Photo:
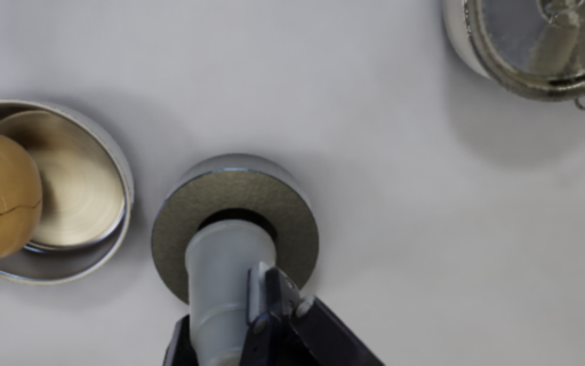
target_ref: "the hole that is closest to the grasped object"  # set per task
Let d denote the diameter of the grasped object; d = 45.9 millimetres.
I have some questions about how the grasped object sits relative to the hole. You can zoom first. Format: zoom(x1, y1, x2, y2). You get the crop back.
zoom(100, 96, 370, 366)
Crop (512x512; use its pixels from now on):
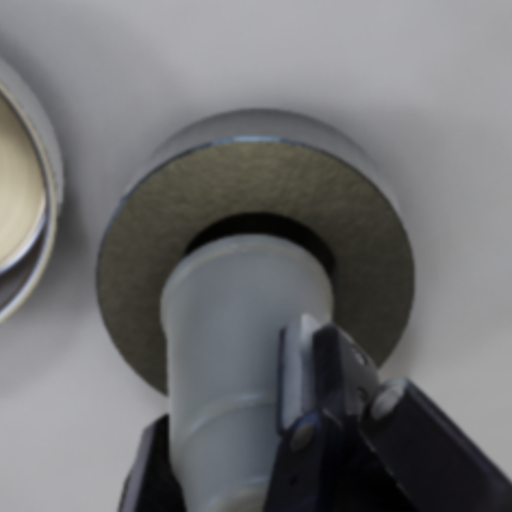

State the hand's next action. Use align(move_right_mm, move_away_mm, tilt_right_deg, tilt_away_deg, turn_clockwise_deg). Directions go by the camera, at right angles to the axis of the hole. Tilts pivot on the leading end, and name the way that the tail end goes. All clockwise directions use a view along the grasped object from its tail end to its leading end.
align(2.5, -0.3, -7, -11, 0)
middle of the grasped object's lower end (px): (247, 300)
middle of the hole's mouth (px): (258, 288)
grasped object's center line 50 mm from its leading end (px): (258, 446)
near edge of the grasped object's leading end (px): (256, 231)
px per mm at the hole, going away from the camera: 3.2
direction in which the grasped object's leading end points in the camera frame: [-0.17, -0.50, 0.85]
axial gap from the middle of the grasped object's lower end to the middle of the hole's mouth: 6.9 mm
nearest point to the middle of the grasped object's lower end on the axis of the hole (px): (257, 300)
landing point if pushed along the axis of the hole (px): (249, 289)
